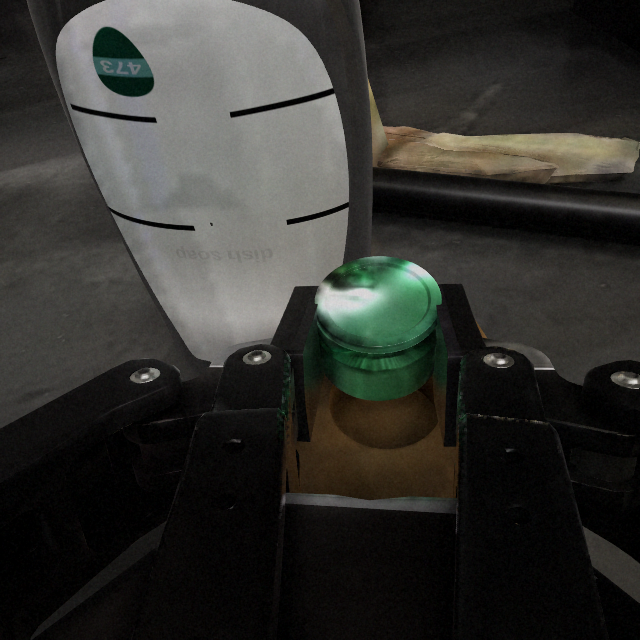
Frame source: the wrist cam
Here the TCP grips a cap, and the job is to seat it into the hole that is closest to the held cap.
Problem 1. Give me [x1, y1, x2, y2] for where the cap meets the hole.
[180, 280, 480, 580]
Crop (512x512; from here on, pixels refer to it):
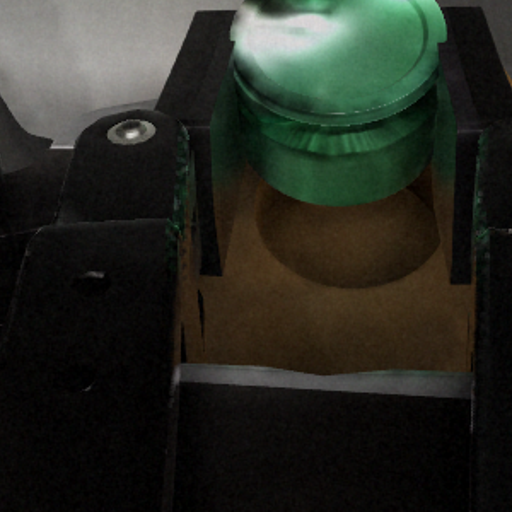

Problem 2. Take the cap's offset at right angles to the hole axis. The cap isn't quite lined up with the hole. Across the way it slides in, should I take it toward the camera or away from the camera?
away

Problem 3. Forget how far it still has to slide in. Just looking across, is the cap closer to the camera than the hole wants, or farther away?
closer

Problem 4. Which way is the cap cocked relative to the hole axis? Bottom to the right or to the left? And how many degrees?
0°

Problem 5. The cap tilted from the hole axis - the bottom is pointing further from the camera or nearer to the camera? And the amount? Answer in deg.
further, 3°

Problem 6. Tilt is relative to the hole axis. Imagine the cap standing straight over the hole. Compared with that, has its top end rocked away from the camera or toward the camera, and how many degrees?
Toward the camera, 3 degrees.
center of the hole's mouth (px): [349, 204]
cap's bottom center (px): [337, 122]
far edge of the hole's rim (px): [348, 131]
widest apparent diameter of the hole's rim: 194 px
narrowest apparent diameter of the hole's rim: 157 px
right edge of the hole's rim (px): [448, 204]
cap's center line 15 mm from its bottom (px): [335, 55]
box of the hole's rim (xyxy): [254, 131, 448, 288]
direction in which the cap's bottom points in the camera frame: [0.10, 0.67, 0.74]
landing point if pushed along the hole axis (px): [340, 214]
